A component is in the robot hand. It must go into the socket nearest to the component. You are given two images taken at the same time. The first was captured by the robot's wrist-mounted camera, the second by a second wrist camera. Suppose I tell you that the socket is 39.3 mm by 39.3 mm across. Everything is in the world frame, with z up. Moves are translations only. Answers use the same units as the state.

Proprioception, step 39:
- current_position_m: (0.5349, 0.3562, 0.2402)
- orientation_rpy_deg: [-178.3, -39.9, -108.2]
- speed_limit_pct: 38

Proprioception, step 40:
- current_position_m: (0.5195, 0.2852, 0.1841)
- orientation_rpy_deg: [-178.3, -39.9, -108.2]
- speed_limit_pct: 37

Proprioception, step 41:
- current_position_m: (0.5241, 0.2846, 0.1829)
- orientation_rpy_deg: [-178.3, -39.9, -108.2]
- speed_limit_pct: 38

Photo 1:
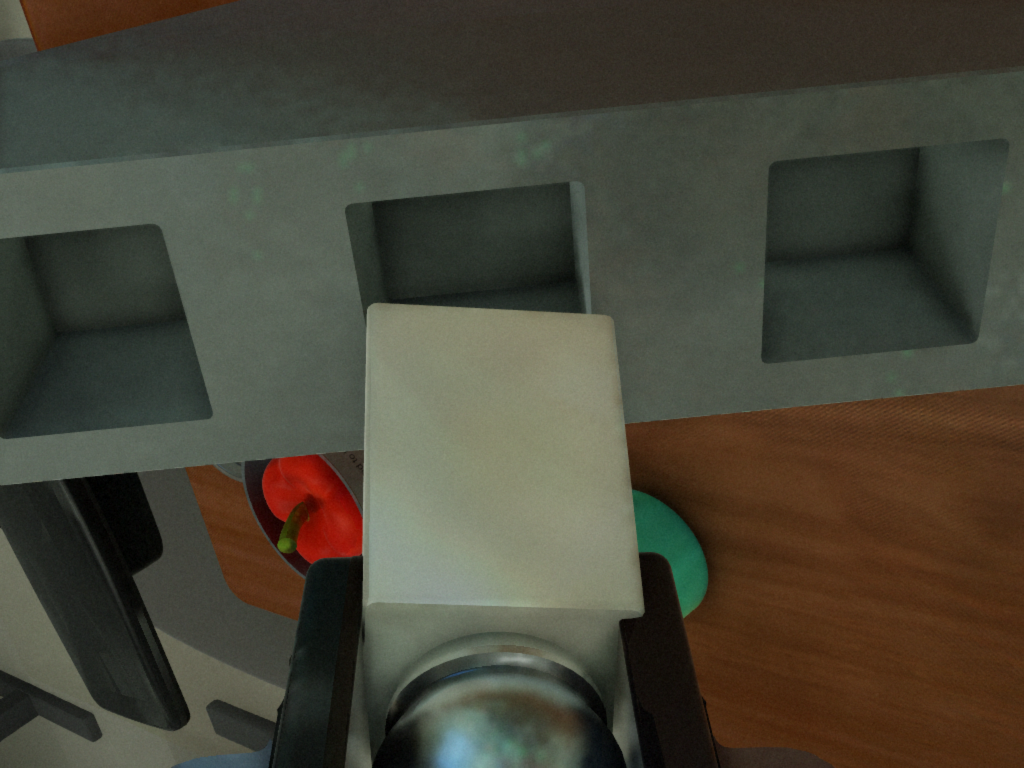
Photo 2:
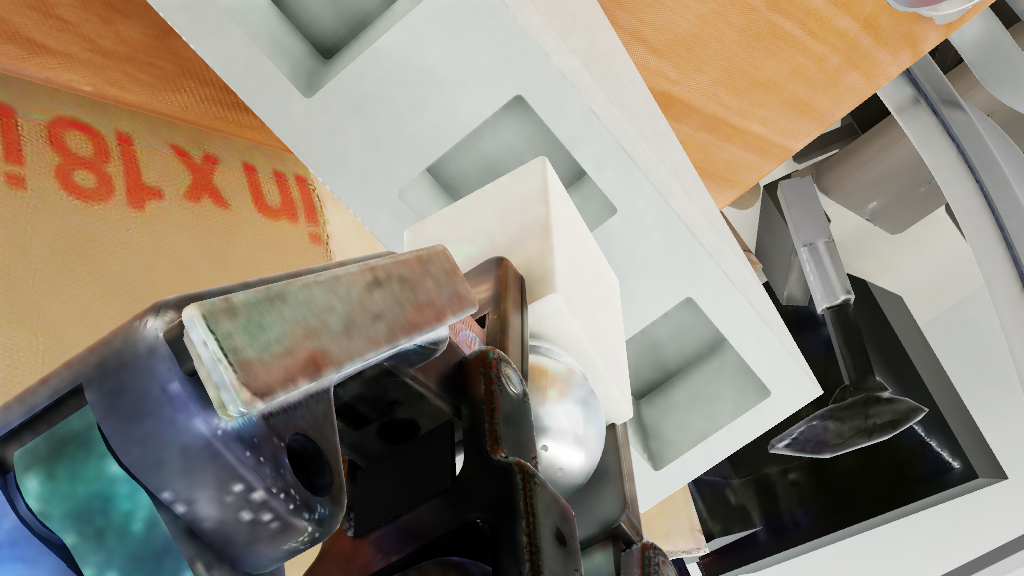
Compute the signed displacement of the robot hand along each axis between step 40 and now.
(0.0046, -0.0006, -0.0012)
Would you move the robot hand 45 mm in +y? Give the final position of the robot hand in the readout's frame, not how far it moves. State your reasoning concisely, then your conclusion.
Now at (0.5241, 0.2846, 0.1829)
Move by (0.0000, 0.0450, 0.0000)
x: 0.5241 + 0.0000 = 0.5241
y: 0.2846 + 0.0450 = 0.3296
z: 0.1829 + 0.0000 = 0.1829
Answer: (0.5241, 0.3296, 0.1829)
